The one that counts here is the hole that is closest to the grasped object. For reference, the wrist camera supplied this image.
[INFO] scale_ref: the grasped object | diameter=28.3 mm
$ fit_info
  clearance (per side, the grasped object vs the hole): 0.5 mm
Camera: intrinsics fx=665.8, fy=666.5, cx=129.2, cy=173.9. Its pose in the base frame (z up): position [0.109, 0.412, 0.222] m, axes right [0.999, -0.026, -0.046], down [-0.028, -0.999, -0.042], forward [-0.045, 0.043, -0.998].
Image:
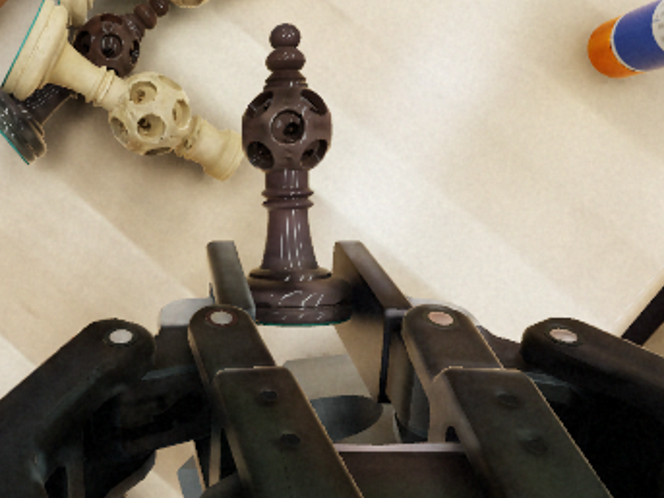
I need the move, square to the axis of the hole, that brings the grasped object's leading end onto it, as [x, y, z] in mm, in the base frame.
[0.6, 0.2, -5.4]
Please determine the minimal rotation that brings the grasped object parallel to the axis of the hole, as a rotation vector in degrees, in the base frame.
[0, 0, 14]
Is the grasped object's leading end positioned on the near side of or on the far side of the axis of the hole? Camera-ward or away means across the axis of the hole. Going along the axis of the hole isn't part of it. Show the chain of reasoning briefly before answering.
Leading end at (290, 316), hole at (320, 419)
Gap along the axis ≈ 26.6 mm
Pushed straight in, it lands at (322, 427)
Its miss has a component of 8.7 px to the near side
Scale that way ≈ 1.61 px/mm
Offset = 8.7 / 1.61 = 5.4 mm
=> Near side
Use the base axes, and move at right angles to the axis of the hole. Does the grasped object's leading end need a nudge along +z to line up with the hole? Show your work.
Move right ≈ -0.1 mm, along [0.96, 0.25, 0.14]
Move to the far side ≈ 5.4 mm, along [0.13, 0.03, -0.99]
z: -0.1 × 0.14 + 5.4 × -0.99 = -5.4 mm
=> No
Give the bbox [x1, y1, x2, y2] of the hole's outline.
[260, 395, 382, 446]
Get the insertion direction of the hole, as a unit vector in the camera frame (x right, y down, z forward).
[0.27, 0.96, -0.05]
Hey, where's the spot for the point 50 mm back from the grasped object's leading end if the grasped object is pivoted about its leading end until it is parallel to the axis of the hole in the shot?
(230, 112)
